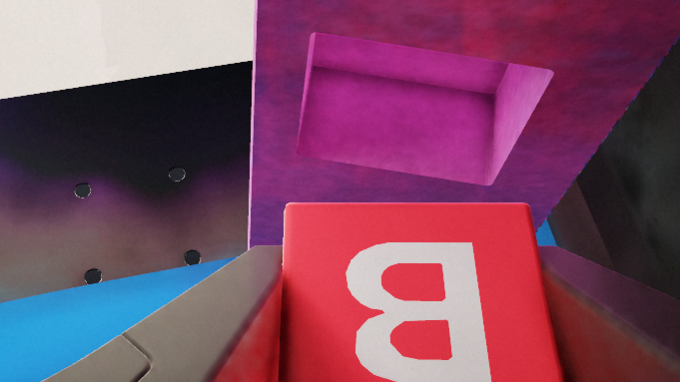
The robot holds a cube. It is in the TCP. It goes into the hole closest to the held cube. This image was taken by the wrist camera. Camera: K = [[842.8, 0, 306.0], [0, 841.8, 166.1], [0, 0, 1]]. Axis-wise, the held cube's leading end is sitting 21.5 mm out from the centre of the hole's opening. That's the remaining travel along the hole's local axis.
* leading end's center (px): (398, 268)
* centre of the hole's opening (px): (411, 117)
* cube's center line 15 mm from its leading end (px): (405, 370)
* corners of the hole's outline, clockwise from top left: (310, 30), (556, 70), (490, 186), (295, 154)
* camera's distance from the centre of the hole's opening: 12.1 cm
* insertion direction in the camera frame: [0.14, -0.86, 0.49]
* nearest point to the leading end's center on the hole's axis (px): (397, 254)
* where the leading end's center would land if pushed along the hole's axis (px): (411, 134)
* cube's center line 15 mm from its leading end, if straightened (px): (388, 377)
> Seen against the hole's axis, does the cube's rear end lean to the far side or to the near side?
near side
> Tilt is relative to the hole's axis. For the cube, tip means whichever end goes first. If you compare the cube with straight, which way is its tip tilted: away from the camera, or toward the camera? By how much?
Away from the camera, 10 degrees
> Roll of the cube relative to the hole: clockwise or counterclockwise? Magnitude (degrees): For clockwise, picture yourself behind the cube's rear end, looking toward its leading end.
counterclockwise, 6°
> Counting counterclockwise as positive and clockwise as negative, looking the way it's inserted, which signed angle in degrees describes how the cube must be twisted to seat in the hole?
-6°
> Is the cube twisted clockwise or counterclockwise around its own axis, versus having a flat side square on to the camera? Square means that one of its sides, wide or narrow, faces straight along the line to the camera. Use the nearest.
clockwise
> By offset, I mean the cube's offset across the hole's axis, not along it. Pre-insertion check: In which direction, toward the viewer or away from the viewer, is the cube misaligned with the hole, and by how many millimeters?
Away from the viewer, 4.5 mm
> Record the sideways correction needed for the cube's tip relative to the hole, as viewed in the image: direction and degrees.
Right, 8°
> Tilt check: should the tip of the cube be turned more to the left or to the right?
right
